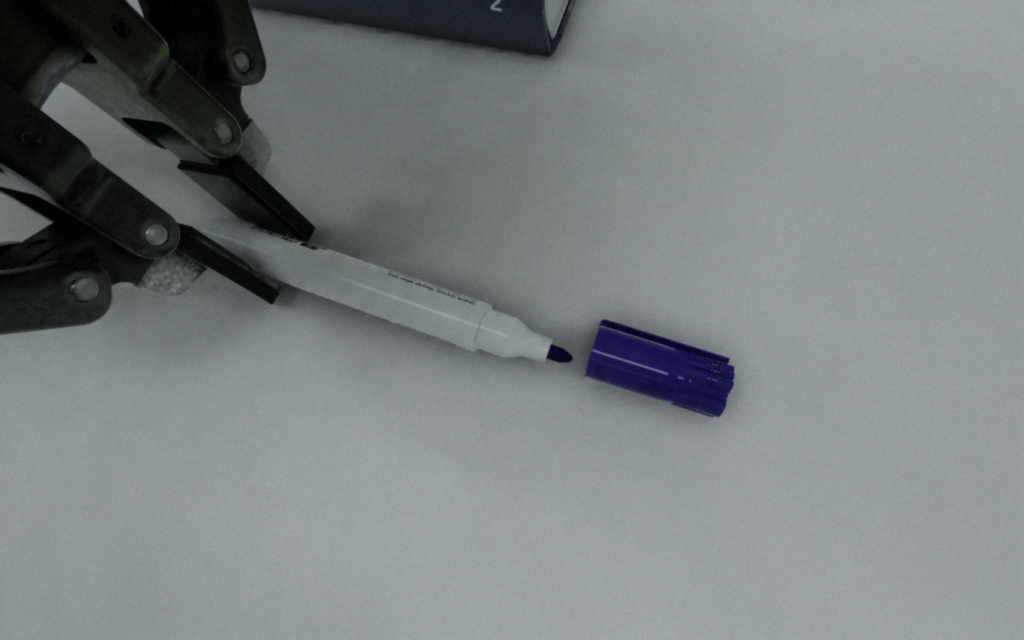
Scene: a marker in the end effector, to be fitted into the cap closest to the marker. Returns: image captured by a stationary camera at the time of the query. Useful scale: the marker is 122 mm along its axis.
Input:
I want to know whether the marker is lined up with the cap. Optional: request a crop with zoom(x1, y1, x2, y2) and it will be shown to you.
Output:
zoom(470, 320, 630, 480)
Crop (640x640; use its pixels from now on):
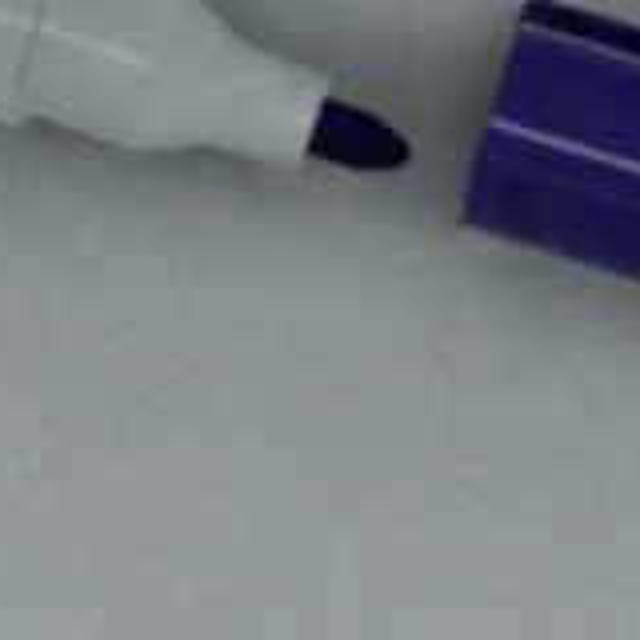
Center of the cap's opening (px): (488, 124)
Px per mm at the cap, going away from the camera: 0.4
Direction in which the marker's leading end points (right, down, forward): [0.94, 0.32, -0.12]

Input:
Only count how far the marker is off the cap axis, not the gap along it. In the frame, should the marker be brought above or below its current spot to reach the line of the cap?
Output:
Above
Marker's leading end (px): (411, 158)
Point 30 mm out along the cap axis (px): (103, 3)

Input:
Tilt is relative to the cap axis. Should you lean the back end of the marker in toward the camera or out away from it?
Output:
away

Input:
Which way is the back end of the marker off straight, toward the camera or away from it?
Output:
Toward the camera, by 4.7°.
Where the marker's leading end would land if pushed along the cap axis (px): (472, 178)
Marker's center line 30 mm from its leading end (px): (33, 26)
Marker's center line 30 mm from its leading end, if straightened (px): (36, 38)
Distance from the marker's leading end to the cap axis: 5 mm
